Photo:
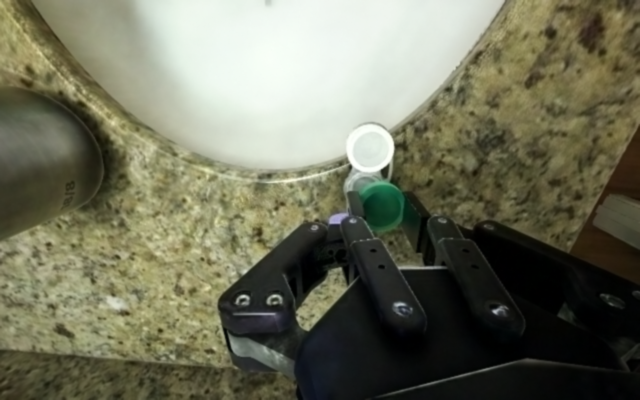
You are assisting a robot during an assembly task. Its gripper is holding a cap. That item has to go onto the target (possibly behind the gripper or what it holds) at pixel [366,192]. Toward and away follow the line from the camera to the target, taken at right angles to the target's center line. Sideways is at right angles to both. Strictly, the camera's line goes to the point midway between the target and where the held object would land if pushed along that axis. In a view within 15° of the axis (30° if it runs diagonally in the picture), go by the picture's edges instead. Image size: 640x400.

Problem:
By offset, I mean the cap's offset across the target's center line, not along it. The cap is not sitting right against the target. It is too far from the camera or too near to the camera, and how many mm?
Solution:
Too far from the camera, by 2.5 mm.
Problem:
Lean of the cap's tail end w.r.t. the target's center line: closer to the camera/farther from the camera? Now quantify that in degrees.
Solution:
2° closer
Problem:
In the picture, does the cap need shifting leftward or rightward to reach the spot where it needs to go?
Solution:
It needs shifting leftward.
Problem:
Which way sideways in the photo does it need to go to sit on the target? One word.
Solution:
left
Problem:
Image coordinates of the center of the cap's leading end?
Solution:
(378, 204)
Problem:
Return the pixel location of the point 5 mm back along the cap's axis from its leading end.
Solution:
(380, 207)
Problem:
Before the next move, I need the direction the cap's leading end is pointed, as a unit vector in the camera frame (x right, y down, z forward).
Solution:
[0.03, -0.35, 0.94]
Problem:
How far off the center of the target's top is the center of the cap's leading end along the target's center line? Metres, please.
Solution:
0.0194 m
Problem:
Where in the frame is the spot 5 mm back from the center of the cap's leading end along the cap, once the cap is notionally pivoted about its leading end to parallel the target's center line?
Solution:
(380, 207)
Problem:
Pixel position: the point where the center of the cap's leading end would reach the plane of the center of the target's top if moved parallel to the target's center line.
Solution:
(374, 192)
